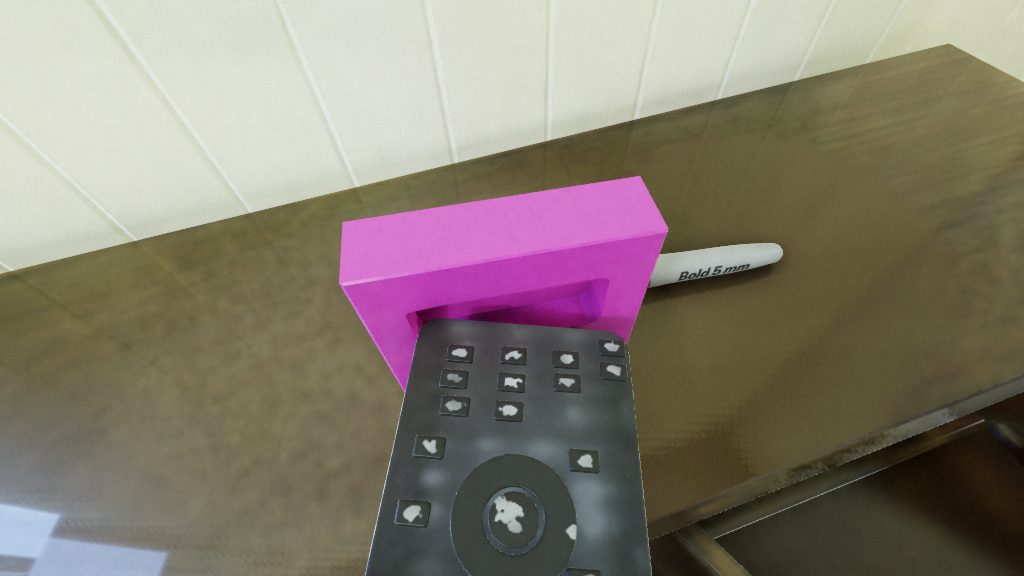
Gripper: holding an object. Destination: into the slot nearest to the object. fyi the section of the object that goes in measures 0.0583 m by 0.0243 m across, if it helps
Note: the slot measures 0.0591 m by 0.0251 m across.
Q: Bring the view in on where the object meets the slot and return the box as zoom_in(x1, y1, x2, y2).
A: zoom_in(280, 136, 720, 576)
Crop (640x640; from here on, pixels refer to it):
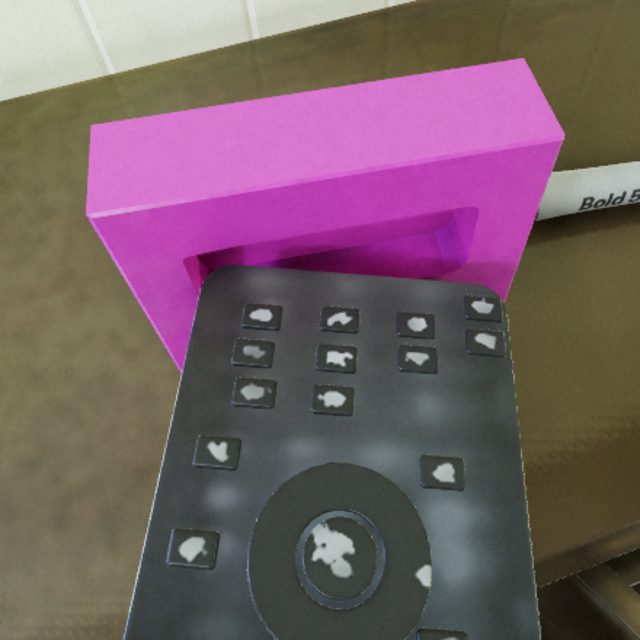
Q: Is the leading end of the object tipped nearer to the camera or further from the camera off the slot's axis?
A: Further
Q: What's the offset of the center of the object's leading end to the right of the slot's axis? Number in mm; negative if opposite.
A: 1.7
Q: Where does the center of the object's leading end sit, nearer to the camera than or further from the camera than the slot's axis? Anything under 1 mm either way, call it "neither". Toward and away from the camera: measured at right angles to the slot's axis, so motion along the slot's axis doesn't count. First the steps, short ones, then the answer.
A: Leading end at (351, 299), slot at (335, 264)
Gap along the axis ≈ 7.3 mm
Pushed straight in, it lands at (345, 270)
Its miss has a component of 8.0 px further from the camera
Scale that way ≈ 2.47 px/mm
Offset = 8.0 / 2.47 = 3.2 mm
=> Further
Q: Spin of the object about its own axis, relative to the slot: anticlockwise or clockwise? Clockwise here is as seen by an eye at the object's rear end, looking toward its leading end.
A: Clockwise
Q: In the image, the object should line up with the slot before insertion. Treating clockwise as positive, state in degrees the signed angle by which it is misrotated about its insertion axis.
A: +5°
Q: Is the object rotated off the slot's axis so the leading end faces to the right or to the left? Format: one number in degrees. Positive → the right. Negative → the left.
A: 14
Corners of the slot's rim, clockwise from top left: (180, 256), (481, 204), (465, 270), (206, 317)
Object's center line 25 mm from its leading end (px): (345, 419)
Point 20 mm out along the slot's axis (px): (354, 351)
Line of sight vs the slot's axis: 58 deg
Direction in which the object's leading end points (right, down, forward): [0.06, -0.80, 0.59]
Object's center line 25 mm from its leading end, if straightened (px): (378, 417)
